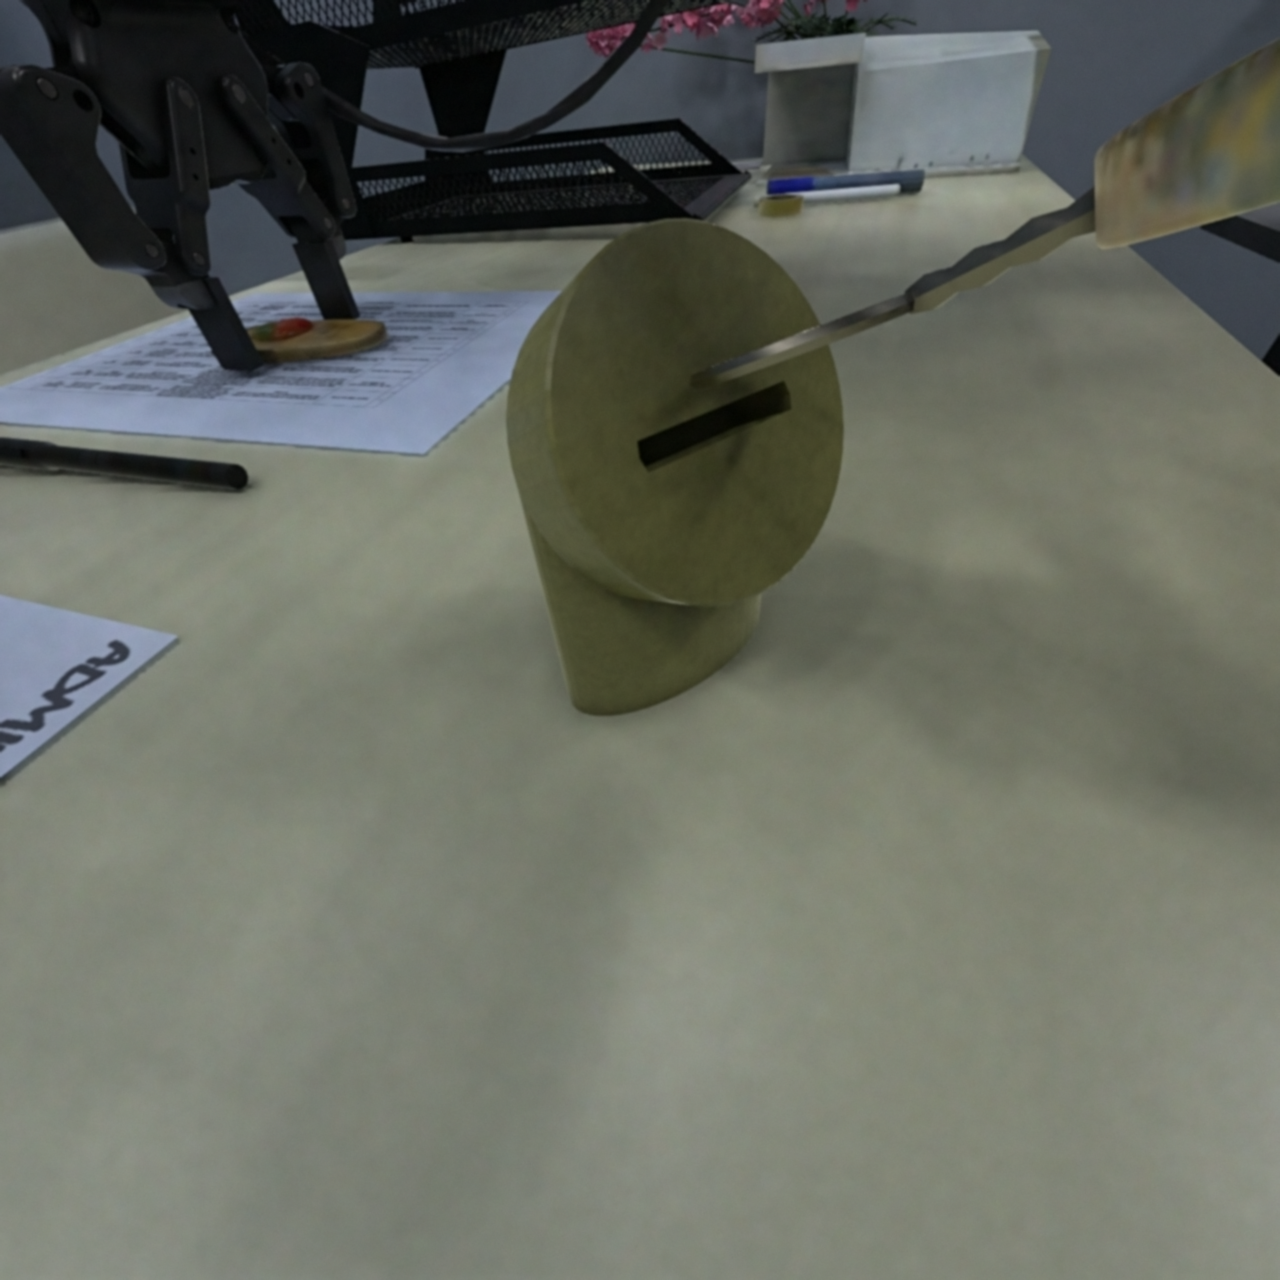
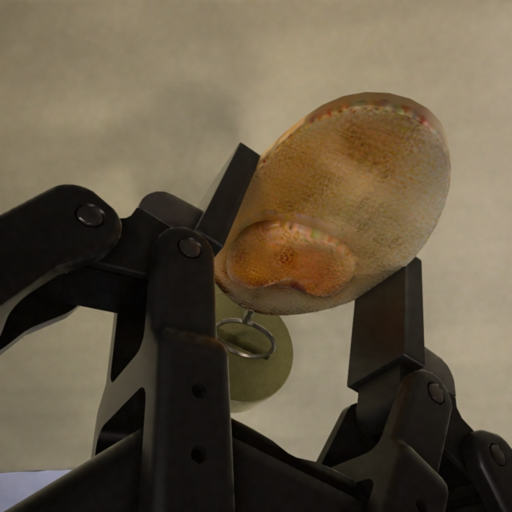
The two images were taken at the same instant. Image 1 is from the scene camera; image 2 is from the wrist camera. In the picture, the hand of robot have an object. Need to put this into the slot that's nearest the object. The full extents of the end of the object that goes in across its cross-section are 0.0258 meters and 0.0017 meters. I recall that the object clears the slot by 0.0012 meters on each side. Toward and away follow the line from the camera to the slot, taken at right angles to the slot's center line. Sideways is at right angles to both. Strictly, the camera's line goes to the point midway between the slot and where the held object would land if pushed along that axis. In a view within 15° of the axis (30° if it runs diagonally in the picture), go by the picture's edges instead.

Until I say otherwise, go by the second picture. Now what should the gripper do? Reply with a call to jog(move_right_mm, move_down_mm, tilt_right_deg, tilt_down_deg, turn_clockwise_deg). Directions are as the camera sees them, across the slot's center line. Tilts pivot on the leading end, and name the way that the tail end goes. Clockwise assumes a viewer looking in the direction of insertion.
jog(4.4, -5.2, -3, 3, 0)
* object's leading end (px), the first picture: (727, 368)
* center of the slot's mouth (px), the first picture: (720, 423)
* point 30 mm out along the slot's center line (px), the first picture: (921, 355)
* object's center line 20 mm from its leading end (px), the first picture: (847, 325)
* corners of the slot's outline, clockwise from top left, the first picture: (633, 442), (786, 379), (794, 408), (645, 474)
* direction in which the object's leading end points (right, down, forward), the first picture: [-0.49, -0.19, 0.85]
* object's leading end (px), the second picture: (231, 351)
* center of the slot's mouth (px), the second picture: (240, 343)
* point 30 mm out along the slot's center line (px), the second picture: (267, 313)
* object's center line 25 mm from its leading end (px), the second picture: (256, 326)
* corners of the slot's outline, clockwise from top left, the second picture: (212, 324), (270, 352), (268, 361), (209, 333)
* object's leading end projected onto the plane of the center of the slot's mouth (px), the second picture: (230, 353)
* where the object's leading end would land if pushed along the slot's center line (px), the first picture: (719, 371)

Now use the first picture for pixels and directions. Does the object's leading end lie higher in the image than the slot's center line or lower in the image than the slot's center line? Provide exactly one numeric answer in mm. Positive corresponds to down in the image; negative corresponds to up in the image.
-6.3

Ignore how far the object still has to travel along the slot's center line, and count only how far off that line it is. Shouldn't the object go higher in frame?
No

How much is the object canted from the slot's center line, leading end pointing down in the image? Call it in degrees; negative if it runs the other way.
-3

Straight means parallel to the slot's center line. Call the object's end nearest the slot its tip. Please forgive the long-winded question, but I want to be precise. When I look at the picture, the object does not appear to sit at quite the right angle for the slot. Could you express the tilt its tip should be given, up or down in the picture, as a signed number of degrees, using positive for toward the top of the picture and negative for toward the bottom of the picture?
-3°
